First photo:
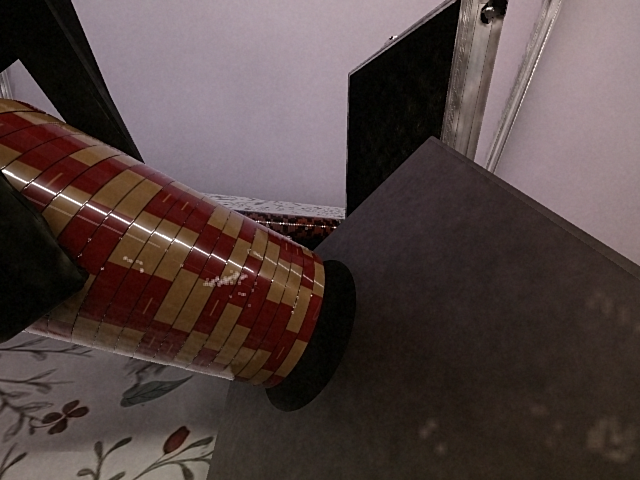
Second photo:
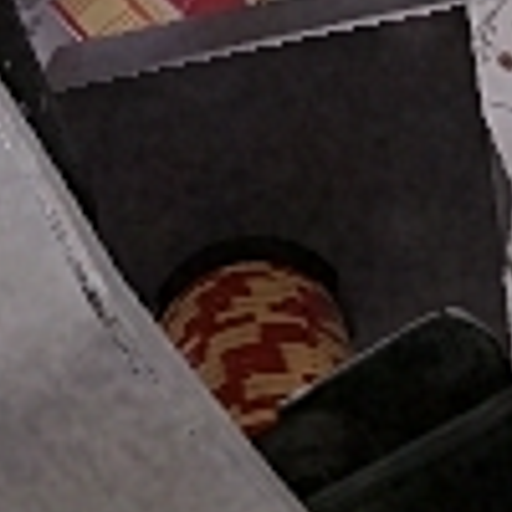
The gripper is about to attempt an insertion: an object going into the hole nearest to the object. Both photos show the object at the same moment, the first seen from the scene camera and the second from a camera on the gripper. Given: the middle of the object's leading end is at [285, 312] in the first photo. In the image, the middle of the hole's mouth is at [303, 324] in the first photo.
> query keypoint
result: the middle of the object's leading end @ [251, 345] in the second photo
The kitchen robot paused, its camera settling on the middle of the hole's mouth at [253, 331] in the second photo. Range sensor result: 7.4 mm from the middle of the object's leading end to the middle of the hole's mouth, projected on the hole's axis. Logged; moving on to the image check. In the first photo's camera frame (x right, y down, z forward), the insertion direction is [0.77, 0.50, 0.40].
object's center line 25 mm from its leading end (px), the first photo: [202, 280]
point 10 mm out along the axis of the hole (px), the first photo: [276, 312]
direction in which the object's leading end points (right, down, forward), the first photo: [0.81, 0.44, 0.39]
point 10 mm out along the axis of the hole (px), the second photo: [256, 353]
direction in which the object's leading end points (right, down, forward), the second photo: [-0.13, -0.33, 0.93]
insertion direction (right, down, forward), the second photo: [-0.10, -0.27, 0.96]
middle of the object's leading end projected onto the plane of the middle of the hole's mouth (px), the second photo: [249, 329]
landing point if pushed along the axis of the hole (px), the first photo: [305, 321]
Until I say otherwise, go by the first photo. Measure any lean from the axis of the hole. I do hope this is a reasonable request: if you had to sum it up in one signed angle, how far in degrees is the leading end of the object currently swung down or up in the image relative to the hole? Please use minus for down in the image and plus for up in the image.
+3.3°
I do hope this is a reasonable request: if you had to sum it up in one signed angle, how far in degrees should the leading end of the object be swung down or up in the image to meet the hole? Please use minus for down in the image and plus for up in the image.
-3.3°
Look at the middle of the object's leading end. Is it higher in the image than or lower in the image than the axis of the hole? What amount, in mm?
1 mm higher
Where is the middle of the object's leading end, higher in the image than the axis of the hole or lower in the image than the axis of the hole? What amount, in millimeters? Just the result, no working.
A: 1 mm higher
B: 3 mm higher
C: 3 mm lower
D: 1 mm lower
A
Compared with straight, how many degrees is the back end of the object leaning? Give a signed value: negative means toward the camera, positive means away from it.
+2.1°
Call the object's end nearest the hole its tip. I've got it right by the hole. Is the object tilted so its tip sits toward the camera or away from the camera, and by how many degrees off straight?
Tip toward the camera, 2.1°
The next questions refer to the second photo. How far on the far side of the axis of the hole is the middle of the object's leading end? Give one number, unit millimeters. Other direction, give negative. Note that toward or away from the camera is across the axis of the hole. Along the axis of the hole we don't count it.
-1
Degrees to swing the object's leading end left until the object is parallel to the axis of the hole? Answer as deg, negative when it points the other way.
-1.4
